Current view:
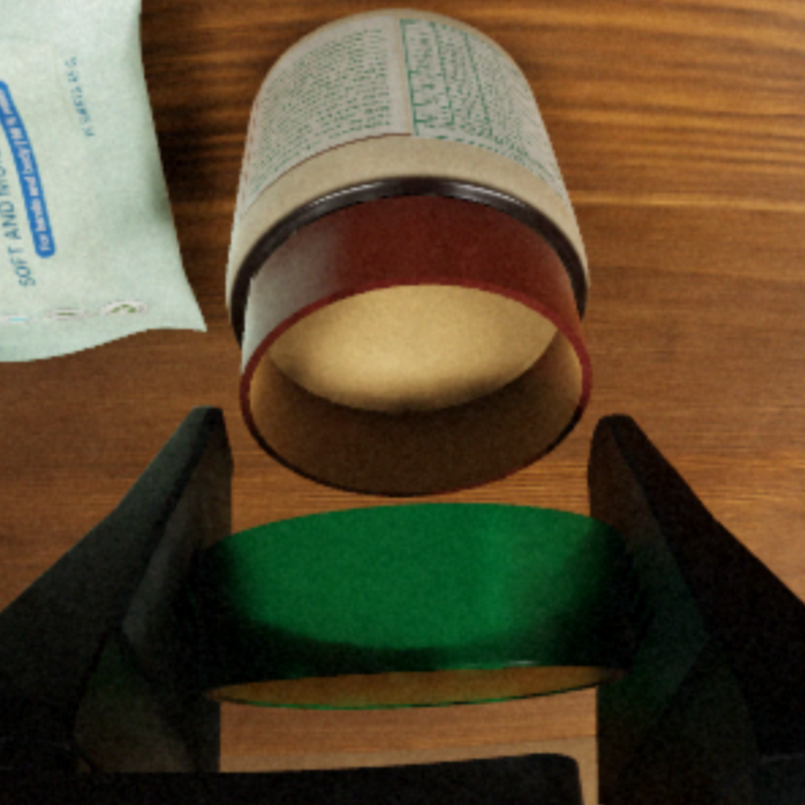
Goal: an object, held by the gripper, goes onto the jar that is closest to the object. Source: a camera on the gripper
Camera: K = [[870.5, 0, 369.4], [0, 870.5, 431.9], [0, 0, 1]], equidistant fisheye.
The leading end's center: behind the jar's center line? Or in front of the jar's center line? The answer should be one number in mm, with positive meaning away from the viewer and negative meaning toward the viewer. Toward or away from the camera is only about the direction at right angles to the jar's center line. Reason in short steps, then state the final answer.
Leading end at [412, 565], jar at [417, 405]
Gap along the axis ≈ 25.3 mm
Pushed straight on, it lands at [403, 435]
Its miss has a component of 29.6 px away from the viewer
Scale that way ≈ 3.48 px/mm
Offset = 29.6 / 3.48 = 8.5 mm
Final answer: 8.5
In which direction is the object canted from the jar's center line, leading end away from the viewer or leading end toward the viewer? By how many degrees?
toward, 14 degrees
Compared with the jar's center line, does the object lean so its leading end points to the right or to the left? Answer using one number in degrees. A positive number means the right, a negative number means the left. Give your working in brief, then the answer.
Leading end at [412, 565]
20 mm back along its center line: [418, 690]
If it were straight, that would be at [419, 684]
The difference has a component of 2.5 px to the left
At about 6.63 px/mm, that's 2.5 / 6.63 = 0.4 mm
Its tail end leans asin(0.4 / 20) = 1° that way, so its leading end points to the right
Final answer: 1
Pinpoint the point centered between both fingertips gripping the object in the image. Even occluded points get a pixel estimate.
[411, 441]
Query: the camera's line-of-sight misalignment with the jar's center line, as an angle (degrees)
53 degrees
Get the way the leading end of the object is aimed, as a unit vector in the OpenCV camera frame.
[-0.03, -0.93, 0.38]
